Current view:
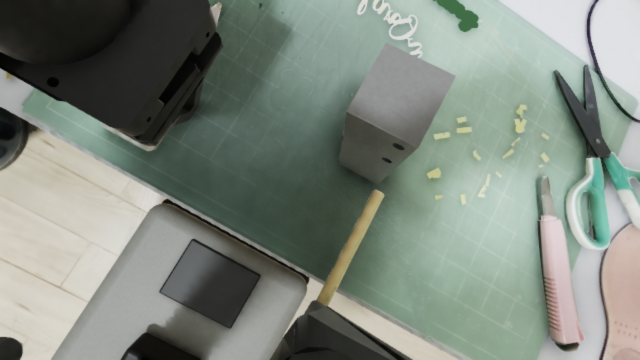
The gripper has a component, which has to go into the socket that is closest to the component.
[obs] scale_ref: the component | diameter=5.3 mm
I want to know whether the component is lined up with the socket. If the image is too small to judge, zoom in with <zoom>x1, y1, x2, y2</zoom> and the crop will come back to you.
<zoom>280, 100, 460, 280</zoom>
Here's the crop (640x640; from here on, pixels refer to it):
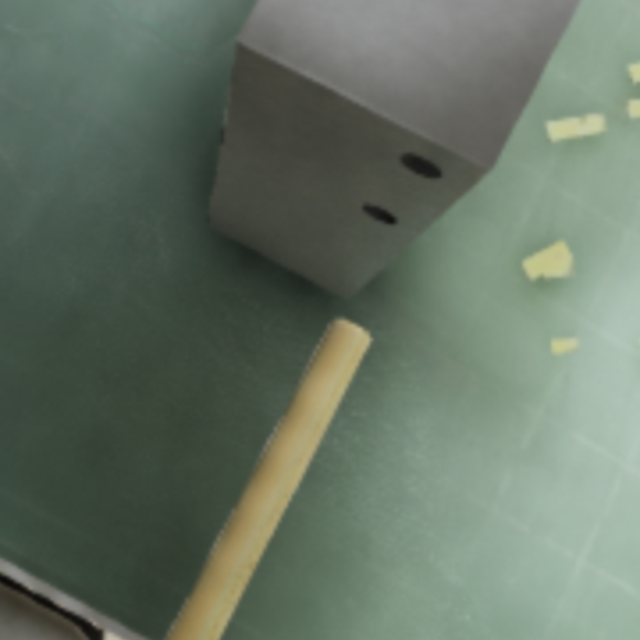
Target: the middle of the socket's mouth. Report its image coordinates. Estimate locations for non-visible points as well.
(420, 166)
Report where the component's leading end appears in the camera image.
(352, 327)
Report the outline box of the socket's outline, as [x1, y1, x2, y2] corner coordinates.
[399, 153, 441, 178]
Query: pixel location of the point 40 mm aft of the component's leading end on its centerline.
(200, 623)
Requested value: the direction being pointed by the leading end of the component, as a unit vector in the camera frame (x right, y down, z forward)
[0.48, -0.86, 0.17]
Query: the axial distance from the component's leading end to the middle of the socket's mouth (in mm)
26.0 mm
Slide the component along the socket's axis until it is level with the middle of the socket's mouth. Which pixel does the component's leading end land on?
(446, 151)
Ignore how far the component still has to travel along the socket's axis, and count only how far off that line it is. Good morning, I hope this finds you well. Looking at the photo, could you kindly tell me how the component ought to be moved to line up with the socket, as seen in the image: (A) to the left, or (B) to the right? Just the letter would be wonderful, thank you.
A
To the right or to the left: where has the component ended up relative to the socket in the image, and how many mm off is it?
To the right, 2.0 mm
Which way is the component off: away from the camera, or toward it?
toward
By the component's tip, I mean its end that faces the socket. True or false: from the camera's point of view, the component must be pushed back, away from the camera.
True
